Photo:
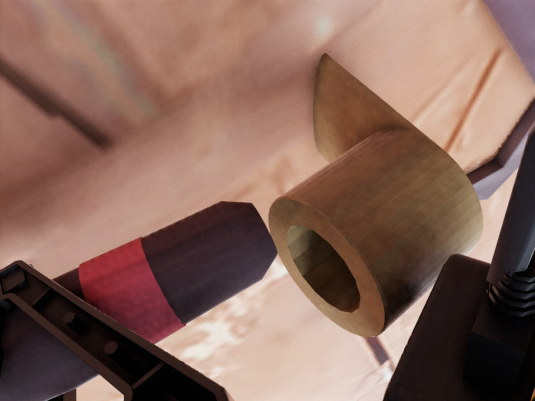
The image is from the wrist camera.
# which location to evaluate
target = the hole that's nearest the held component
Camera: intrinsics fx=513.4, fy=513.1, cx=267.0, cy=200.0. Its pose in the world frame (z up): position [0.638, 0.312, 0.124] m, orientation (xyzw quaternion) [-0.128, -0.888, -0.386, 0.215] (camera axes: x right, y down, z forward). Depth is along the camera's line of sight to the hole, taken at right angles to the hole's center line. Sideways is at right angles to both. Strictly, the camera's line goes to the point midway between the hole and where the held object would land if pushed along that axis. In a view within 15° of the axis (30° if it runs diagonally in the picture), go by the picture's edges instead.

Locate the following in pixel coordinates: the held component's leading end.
(263, 228)
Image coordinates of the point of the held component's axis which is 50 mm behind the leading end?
(93, 317)
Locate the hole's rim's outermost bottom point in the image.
(353, 312)
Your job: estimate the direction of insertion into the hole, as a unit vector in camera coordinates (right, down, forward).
[0.76, -0.51, 0.40]
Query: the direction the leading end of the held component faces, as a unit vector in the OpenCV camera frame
[0.88, -0.45, 0.13]
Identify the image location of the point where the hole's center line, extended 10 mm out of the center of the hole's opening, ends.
(293, 290)
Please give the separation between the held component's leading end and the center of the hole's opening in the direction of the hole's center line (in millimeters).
5.7 mm
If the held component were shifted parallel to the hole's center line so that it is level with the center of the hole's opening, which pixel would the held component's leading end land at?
(279, 217)
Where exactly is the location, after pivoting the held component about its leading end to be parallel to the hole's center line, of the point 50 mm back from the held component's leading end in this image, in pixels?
(100, 342)
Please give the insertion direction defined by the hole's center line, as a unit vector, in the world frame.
[-0.98, 0.00, -0.20]
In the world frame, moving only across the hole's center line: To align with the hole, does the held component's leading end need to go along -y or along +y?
+y
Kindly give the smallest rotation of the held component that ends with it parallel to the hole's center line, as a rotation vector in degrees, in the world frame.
[2, -15, -9]
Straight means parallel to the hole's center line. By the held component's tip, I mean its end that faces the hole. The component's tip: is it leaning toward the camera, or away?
toward
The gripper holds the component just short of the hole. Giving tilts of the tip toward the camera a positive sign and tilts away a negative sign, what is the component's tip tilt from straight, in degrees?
+15°
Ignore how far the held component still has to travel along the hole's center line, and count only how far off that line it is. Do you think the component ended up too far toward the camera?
No
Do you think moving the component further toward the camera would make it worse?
No
